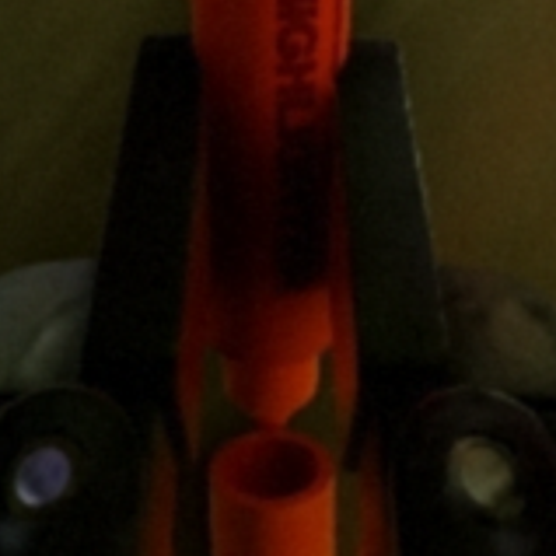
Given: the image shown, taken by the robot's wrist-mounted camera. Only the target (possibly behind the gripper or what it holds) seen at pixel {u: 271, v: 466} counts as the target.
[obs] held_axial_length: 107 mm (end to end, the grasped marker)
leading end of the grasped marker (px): [270, 435]
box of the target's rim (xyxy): [223, 438, 318, 498]
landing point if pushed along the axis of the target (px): [270, 464]

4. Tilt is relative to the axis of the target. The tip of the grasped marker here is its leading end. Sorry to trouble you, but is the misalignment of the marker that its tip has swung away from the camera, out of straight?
Yes

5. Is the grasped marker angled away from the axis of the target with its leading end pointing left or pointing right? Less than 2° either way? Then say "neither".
neither

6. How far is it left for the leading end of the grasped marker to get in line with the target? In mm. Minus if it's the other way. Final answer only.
0
